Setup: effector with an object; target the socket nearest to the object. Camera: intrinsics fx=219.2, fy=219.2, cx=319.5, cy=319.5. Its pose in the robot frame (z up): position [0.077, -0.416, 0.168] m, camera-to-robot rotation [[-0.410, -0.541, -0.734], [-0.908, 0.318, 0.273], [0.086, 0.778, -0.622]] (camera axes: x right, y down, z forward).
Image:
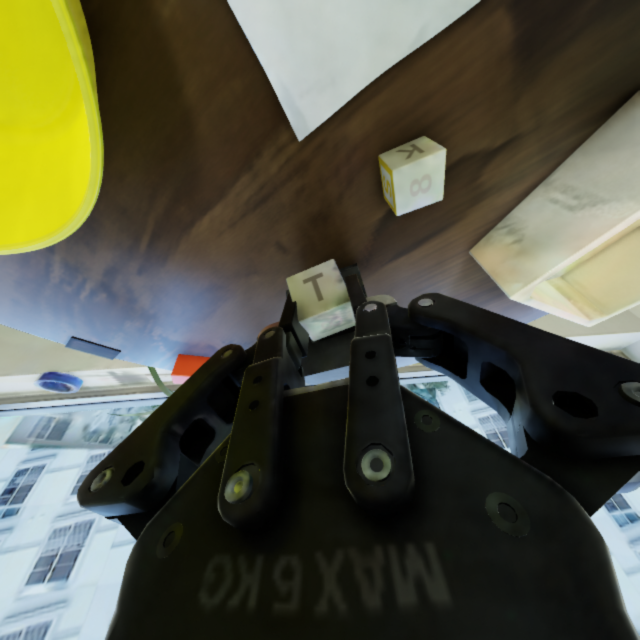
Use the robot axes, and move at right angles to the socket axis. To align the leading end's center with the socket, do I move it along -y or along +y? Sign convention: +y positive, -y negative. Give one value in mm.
-1.6

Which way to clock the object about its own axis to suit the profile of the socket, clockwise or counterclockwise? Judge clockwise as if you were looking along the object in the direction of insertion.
clockwise

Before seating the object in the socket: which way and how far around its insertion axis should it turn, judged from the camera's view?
clockwise 8°

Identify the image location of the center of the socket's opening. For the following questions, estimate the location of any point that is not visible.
[331, 312]

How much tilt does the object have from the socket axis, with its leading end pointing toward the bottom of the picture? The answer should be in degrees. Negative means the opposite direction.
2

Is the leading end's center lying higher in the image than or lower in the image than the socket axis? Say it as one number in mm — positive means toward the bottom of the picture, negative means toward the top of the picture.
3.4

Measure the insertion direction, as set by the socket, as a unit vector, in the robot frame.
[-0.98, 0.06, -0.21]

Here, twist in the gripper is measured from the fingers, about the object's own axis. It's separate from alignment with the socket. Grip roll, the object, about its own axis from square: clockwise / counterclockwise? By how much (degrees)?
9° counterclockwise

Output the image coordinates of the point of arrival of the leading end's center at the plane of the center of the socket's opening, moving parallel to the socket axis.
[330, 317]

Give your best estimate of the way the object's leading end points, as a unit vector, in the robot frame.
[-0.97, 0.15, -0.19]

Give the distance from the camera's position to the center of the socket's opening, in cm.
15.0 cm

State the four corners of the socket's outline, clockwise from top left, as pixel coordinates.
[305, 298], [351, 283], [363, 329], [311, 343]

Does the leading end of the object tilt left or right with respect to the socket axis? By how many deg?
5° left

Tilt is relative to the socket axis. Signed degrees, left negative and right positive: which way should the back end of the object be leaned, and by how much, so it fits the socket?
-5°

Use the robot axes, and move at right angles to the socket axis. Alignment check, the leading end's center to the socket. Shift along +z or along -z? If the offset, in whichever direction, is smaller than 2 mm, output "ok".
-z

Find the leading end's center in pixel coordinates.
[328, 313]

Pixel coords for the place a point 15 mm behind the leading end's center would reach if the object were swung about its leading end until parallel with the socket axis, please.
[320, 303]

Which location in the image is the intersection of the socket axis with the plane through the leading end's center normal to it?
[329, 308]

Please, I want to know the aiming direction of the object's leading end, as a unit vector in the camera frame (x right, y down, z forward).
[0.25, 0.43, 0.87]

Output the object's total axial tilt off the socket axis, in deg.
5
